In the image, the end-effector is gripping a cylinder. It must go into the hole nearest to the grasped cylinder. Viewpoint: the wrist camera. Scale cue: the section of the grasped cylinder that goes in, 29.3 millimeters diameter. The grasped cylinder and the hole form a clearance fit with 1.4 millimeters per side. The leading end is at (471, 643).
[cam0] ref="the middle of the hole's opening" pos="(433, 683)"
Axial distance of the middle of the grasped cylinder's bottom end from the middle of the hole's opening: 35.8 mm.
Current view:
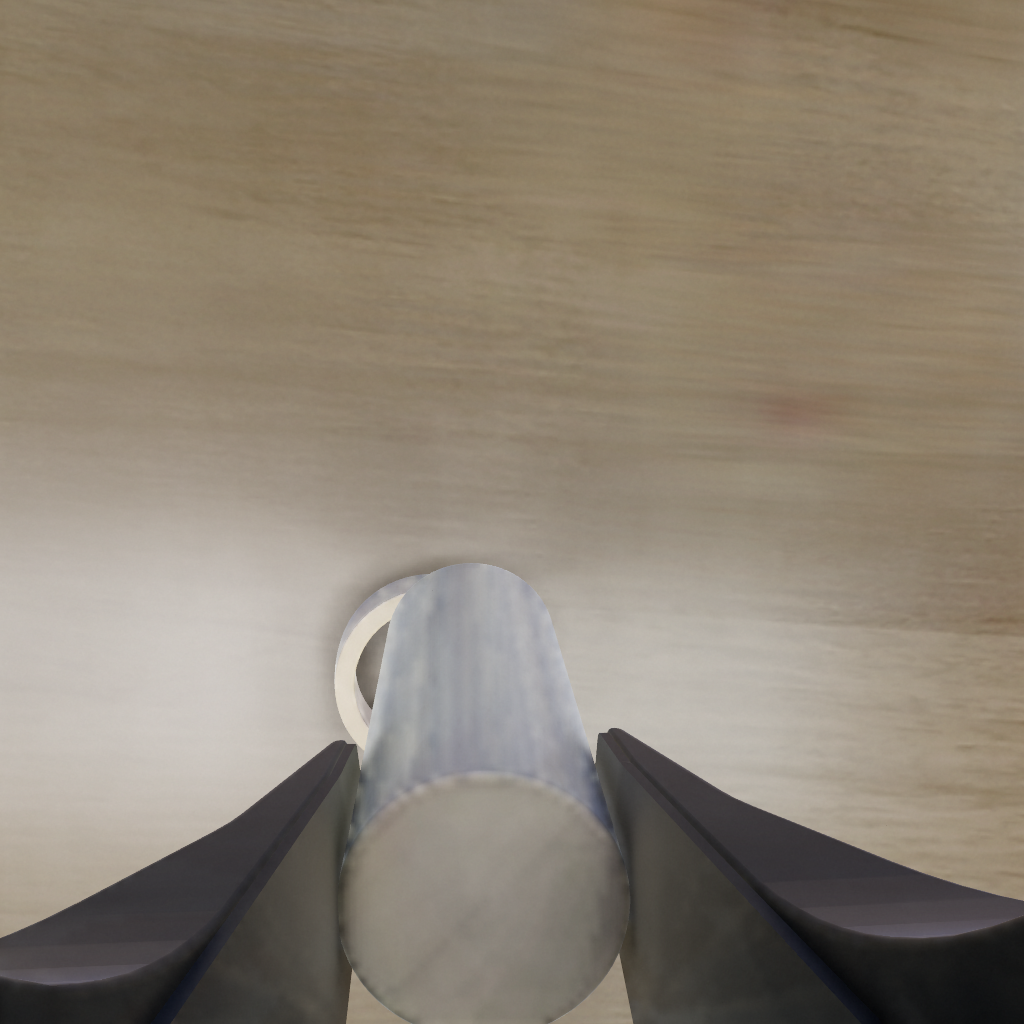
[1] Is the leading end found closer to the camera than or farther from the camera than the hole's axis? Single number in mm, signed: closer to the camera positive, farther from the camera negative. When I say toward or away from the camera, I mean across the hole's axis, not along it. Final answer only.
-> +16.8

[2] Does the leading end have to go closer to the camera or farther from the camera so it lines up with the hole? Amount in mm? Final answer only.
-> farther, 16.8 mm

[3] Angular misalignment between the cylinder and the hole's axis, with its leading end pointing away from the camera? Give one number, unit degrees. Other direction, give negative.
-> -1.0

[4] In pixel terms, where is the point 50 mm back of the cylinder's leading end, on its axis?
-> (477, 756)

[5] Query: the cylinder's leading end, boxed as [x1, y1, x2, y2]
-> [387, 561, 554, 722]

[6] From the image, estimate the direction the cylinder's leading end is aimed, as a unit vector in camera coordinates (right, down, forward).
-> [-0.05, -0.19, 0.98]

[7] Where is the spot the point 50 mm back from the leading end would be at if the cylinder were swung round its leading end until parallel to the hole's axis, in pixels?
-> (504, 743)

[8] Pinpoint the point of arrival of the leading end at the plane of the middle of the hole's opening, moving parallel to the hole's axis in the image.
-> (455, 596)

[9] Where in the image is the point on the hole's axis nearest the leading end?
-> (444, 744)
